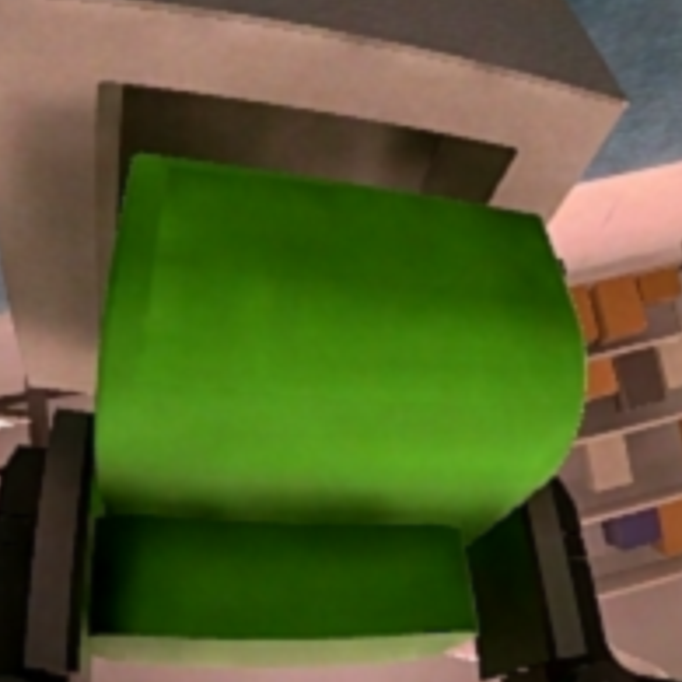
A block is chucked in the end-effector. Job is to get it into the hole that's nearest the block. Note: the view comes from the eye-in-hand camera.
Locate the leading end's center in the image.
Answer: (303, 316)
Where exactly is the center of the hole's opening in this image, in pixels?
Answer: (276, 258)
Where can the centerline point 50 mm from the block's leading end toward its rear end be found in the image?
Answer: (324, 610)
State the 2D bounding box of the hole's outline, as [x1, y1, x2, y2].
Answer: [97, 79, 520, 367]
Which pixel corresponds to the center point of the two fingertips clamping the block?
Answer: (300, 464)
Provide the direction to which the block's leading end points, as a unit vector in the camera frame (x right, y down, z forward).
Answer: [-0.10, -0.75, 0.65]
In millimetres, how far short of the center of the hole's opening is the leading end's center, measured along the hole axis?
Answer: 10.1 mm
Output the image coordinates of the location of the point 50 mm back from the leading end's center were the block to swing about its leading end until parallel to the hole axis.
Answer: (321, 612)
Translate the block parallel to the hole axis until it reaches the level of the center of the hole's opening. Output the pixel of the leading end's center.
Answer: (301, 270)
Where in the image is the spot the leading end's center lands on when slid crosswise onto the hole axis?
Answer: (277, 304)
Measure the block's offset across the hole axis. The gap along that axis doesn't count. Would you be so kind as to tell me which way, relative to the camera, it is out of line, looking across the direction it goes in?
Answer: Away from the camera
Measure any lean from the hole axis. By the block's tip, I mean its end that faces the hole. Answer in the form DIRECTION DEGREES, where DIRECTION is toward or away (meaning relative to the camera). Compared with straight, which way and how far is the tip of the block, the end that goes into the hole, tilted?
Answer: away 2
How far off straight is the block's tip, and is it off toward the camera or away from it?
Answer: 2°, away from the camera
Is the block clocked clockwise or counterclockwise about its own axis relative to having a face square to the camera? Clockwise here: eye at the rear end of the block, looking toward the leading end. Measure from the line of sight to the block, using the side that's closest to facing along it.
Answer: Clockwise
